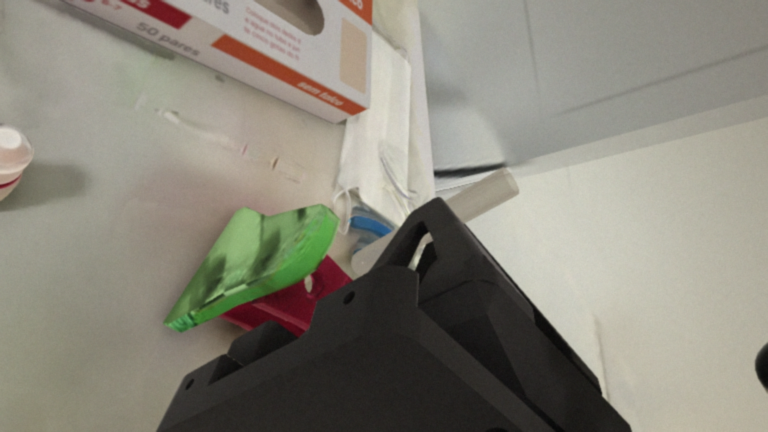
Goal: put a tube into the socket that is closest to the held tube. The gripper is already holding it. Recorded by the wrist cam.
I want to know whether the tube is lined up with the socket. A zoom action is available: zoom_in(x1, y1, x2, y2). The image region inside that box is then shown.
zoom_in(270, 180, 470, 380)
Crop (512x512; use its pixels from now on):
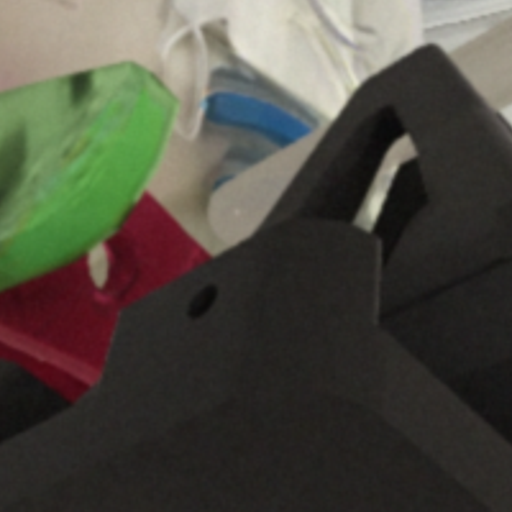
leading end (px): (217, 225)
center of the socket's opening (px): (115, 259)
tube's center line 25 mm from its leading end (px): (330, 161)
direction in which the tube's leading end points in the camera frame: [-0.75, 0.46, 0.48]
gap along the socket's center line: 37 mm
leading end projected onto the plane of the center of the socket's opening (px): (74, 247)
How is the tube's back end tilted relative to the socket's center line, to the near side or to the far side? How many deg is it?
6 degrees to the far side
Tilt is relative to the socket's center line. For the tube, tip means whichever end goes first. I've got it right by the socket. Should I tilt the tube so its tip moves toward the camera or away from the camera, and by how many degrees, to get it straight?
Tip away from the camera, 6°
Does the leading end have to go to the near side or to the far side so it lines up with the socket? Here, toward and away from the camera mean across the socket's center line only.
far side
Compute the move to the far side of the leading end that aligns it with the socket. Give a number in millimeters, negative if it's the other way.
10
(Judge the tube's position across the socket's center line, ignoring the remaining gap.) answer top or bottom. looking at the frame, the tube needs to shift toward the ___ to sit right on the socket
bottom
